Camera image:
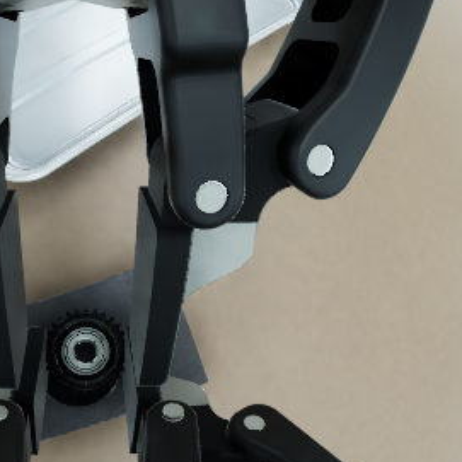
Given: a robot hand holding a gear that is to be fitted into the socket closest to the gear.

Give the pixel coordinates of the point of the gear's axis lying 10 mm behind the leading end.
[85, 351]
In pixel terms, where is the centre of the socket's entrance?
[78, 366]
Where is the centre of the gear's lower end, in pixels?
[85, 352]
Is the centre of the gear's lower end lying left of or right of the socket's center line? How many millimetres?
right, 3 mm
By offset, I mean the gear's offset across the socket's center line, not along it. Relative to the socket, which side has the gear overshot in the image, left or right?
Right
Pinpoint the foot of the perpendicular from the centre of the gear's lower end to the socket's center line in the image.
[78, 366]
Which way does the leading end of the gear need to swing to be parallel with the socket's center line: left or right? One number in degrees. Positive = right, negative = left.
-1
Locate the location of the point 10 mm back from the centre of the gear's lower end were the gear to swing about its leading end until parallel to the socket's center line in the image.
[86, 351]
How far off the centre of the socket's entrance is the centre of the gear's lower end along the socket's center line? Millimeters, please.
Hard to tell from nearly end-on: about 0 to 4 mm. A side view would settle it.
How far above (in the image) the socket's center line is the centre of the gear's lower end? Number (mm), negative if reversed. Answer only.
5
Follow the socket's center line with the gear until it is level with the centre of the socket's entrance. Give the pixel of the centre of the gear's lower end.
[85, 352]
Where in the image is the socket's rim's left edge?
[35, 367]
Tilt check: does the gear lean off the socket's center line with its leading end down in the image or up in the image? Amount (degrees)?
0 degrees
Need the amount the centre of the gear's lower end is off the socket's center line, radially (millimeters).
6 mm
